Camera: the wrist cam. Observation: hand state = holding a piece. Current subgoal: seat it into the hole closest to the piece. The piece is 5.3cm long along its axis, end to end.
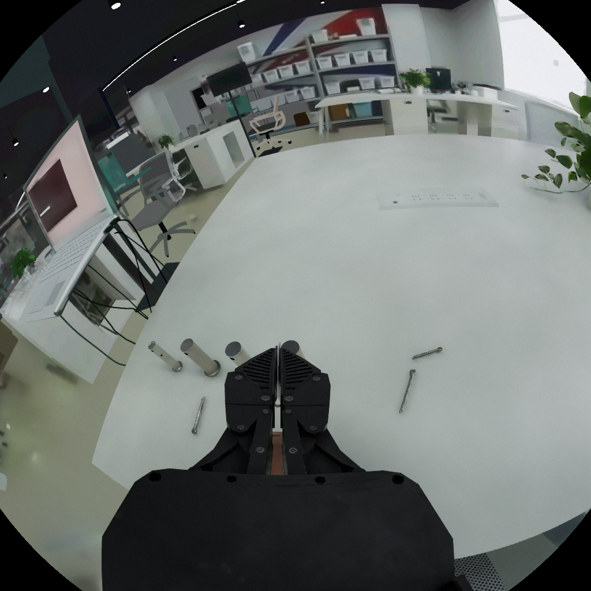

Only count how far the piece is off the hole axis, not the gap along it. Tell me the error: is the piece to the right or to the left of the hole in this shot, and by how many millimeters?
To the right, 2.9 millimeters
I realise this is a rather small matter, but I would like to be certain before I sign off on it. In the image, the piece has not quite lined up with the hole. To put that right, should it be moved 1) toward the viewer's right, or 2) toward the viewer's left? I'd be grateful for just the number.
2
